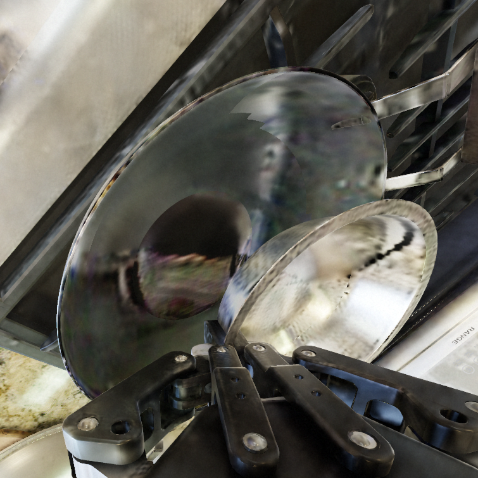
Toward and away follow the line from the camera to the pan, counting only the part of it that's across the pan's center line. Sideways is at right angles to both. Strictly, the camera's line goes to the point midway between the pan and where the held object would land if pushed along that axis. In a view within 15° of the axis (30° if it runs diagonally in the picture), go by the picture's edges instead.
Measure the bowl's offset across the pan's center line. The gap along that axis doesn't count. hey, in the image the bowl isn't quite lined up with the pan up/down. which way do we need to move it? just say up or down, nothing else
down

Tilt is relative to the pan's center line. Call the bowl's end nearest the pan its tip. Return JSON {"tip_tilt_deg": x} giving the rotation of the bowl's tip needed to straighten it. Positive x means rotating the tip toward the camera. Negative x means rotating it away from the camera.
{"tip_tilt_deg": 9}
